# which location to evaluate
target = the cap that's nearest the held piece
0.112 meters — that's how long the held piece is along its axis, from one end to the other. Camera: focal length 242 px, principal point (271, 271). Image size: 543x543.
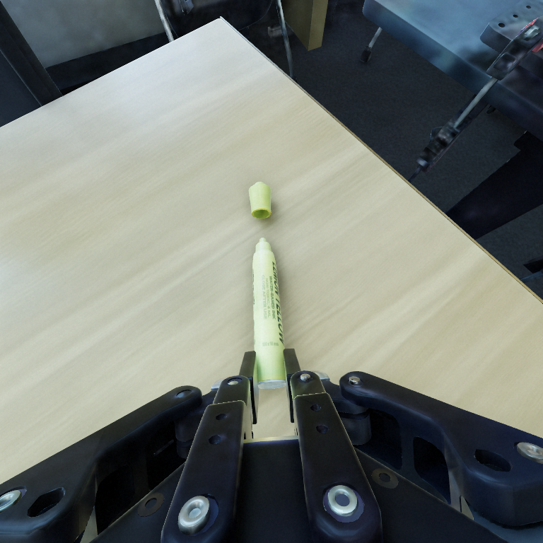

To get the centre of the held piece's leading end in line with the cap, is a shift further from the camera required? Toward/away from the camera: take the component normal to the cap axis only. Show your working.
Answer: Leading end at (262, 238), cap at (261, 213)
Gap along the axis ≈ 17.4 mm
Pushed straight in, it lands at (261, 219)
Its miss has a component of 5.4 px further from the camera
Scale that way ≈ 0.62 px/mm
Offset = 5.4 / 0.62 = 8.7 mm
Answer: No
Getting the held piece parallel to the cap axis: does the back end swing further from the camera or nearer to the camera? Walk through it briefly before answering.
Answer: If it were straight, the held piece would be seen about 65° from end-on
It's seen about 46° from end-on
Its back end leans 65 - 46 = 19° nearer to the camera, so its leading end points further from the camera
Answer: Further
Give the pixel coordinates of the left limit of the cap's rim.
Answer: (253, 214)
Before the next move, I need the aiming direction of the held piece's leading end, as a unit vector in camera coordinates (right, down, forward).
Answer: [-0.07, -0.80, 0.59]
